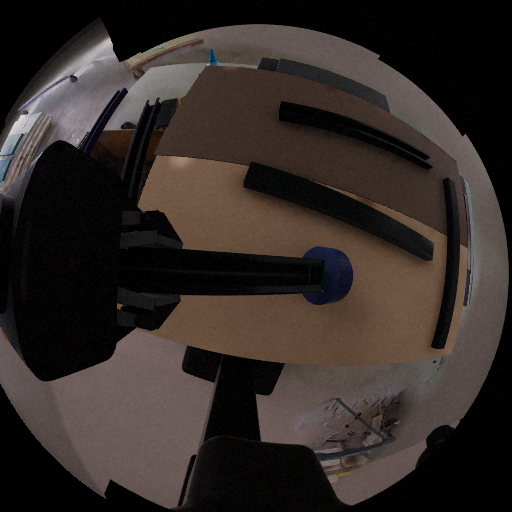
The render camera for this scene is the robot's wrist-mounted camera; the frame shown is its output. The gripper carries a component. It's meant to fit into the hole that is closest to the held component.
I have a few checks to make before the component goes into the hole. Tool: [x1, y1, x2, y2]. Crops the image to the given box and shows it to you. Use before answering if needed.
[170, 220, 370, 420]
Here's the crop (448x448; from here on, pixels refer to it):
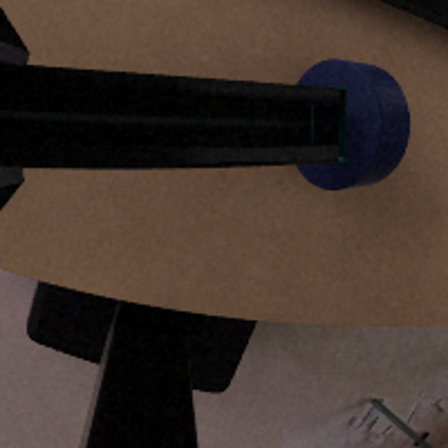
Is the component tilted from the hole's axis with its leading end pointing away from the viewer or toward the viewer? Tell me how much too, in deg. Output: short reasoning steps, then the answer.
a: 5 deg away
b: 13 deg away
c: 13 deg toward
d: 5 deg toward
Leading end at (324, 125)
50 mm back along its center line: (245, 124)
If it were straight, that would be at (250, 124)
The difference has a component of 6.0 px away from the viewer
At about 1.3 px/mm, that's 6.0 / 1.3 = 4.6 mm
Its rear end leans asin(4.6 / 50) = 5° that way, so its leading end points toward the viewer
So: d
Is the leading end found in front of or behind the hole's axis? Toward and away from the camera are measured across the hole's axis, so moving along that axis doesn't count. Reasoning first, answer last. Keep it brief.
Leading end at (324, 125), hole at (328, 124)
Gap along the axis ≈ 11.9 mm
Pushed straight in, it lands at (338, 125)
Its miss has a component of 10.1 px toward the viewer
Scale that way ≈ 1.33 px/mm
Offset = 10.1 / 1.33 = 7.6 mm
So: in front
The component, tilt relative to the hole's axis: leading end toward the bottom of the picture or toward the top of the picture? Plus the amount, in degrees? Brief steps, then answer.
Leading end at (324, 125)
50 mm back along its center line: (245, 124)
If it were straight, that would be at (250, 124)
The difference has a component of 0.3 px toward the top of the picture
At about 2.15 px/mm, that's 0.3 / 2.15 = 0.1 mm
Its rear end leans asin(0.1 / 50) = 0° that way
So: 0 deg
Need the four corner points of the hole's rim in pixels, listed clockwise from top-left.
(314, 90), (346, 88), (343, 161), (311, 157)
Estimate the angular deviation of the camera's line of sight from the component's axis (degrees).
48 deg
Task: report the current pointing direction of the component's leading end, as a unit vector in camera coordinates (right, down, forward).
[0.91, 0.06, 0.42]
